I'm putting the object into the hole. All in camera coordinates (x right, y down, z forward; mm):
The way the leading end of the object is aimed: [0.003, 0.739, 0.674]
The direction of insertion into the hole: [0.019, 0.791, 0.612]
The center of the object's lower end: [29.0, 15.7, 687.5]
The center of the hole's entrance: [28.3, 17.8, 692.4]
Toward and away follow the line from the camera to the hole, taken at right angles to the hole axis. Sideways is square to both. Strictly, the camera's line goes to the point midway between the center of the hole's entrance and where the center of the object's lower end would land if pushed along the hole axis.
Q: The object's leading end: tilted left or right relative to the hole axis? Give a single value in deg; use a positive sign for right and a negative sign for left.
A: -1

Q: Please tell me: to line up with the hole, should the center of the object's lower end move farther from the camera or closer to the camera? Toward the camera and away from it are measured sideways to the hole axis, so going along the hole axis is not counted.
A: Farther

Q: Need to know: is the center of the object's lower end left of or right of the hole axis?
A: Right
